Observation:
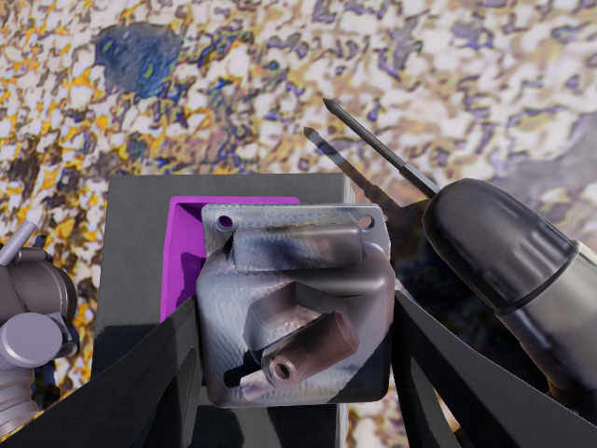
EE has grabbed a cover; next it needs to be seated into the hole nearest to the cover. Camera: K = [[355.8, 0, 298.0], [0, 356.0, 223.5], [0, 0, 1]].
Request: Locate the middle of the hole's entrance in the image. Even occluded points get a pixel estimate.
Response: (231, 286)

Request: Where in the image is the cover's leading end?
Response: (298, 301)

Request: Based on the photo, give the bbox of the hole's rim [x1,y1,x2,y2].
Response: [159, 202, 307, 383]

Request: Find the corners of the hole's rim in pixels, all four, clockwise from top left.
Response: (172, 202), (307, 203), (299, 383), (159, 364)

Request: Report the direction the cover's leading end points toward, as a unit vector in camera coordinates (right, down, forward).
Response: [-0.01, -0.28, 0.96]

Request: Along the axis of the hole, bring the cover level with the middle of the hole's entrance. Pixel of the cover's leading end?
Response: (311, 295)

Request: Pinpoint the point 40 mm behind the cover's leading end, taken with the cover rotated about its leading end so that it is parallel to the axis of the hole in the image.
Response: (256, 321)

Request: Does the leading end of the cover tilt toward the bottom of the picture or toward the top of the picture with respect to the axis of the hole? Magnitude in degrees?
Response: Up, 25 deg

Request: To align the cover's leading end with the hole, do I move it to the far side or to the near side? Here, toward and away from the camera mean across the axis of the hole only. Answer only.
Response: Far side

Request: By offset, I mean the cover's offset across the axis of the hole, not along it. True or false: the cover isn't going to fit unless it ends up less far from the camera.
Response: False

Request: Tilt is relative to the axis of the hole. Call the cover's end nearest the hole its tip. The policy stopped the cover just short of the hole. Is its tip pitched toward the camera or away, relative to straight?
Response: Its tip is pitched away from the camera.

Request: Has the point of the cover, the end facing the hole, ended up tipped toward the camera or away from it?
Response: Away from it

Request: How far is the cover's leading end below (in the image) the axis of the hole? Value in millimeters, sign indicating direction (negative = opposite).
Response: 12

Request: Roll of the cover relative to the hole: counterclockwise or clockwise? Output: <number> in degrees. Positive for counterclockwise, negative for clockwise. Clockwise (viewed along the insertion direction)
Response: 0
